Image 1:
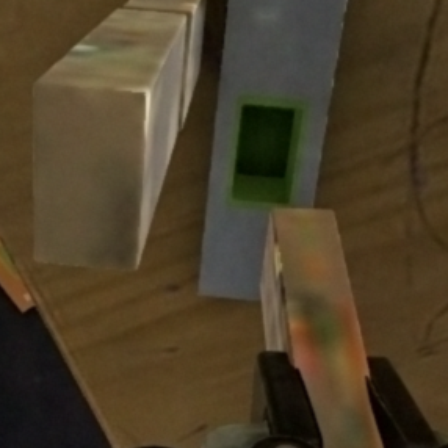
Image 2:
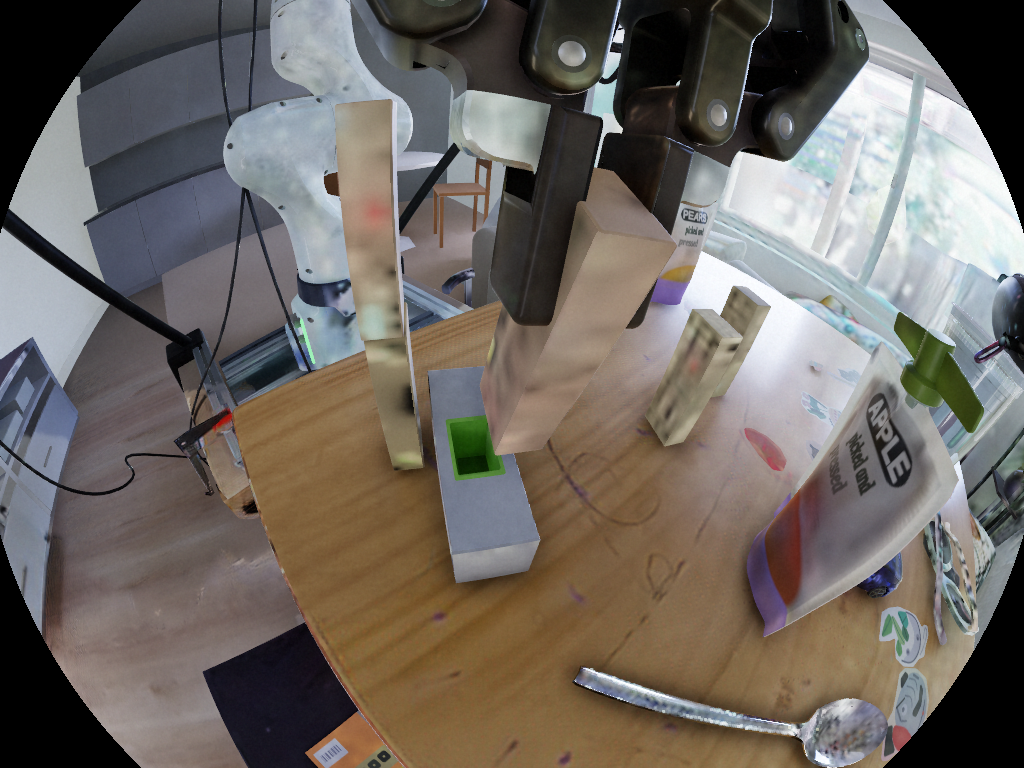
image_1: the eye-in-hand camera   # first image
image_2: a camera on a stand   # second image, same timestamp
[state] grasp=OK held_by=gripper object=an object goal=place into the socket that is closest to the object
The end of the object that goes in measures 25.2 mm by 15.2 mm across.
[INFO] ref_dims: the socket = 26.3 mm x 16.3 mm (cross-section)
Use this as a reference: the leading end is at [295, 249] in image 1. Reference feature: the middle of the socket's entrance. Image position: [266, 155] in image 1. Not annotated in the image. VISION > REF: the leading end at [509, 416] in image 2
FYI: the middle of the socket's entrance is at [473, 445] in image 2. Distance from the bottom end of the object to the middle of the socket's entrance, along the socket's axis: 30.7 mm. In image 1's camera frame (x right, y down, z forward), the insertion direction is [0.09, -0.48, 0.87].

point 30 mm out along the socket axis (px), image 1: [269, 188]
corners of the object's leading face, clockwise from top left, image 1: [270, 206], [333, 208], [317, 289], [259, 287]
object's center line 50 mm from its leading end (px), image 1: [315, 397]
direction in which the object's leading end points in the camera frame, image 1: [0.04, -0.70, 0.71]
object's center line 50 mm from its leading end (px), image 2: [561, 300]
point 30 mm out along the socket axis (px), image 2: [475, 389]
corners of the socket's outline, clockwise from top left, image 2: [449, 423], [487, 419], [501, 469], [458, 475]
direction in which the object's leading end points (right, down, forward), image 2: [-0.22, 0.54, 0.81]
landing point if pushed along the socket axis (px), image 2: [502, 472]
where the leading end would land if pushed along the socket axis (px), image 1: [289, 209]
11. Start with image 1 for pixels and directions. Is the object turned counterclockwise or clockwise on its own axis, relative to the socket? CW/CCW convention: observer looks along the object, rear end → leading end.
counterclockwise
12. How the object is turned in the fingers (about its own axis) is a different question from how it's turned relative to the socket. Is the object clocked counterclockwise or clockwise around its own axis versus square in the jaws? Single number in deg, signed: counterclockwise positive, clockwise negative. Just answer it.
1.6
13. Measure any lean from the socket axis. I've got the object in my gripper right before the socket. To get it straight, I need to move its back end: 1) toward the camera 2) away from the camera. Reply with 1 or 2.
1
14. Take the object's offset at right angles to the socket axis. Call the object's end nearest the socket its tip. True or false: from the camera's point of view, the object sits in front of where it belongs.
False
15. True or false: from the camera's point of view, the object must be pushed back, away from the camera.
False
